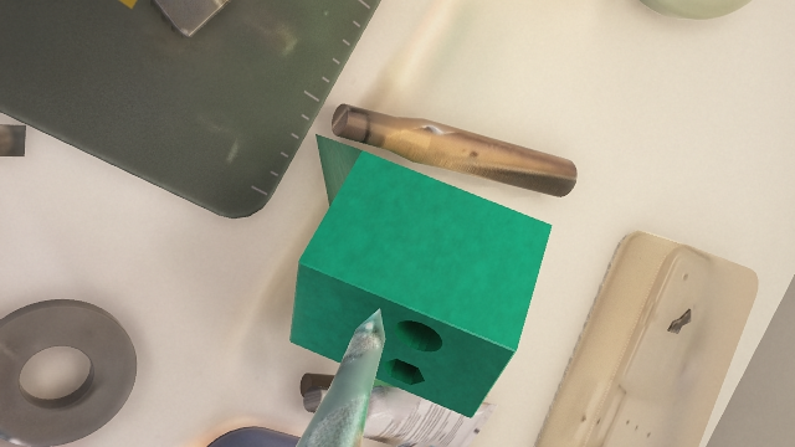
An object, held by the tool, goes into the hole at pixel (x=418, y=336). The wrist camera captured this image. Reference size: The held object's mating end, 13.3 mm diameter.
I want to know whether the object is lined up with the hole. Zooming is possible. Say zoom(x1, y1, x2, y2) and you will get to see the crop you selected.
zoom(250, 130, 560, 440)
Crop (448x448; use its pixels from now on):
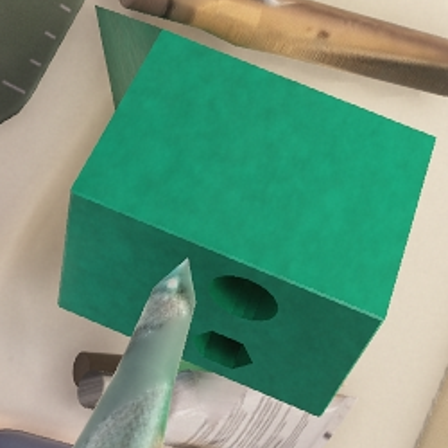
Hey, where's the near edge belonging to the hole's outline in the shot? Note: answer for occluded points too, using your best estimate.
x=251, y=280
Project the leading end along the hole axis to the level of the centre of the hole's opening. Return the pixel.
x=202, y=224
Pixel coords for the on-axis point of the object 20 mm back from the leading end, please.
x=155, y=349
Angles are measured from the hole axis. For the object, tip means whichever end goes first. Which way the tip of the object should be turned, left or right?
It should be turned to the right.
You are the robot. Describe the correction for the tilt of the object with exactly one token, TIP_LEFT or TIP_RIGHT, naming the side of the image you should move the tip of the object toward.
TIP_RIGHT
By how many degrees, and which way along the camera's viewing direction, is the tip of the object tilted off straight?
4° away from the camera
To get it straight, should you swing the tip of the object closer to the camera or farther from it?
closer
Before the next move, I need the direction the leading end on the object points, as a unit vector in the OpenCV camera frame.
[0.26, -0.69, 0.68]
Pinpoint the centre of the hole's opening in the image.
x=243, y=298
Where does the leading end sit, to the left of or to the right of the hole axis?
Left
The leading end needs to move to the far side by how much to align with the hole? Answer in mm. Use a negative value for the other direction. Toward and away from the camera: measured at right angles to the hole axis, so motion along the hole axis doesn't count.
19
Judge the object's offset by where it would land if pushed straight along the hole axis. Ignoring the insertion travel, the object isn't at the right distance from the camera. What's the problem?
It's too close to the camera.
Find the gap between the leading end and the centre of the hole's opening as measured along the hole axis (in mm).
8 mm
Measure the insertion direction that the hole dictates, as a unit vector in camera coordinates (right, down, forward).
[0.34, -0.70, 0.62]
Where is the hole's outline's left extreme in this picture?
x=209, y=284
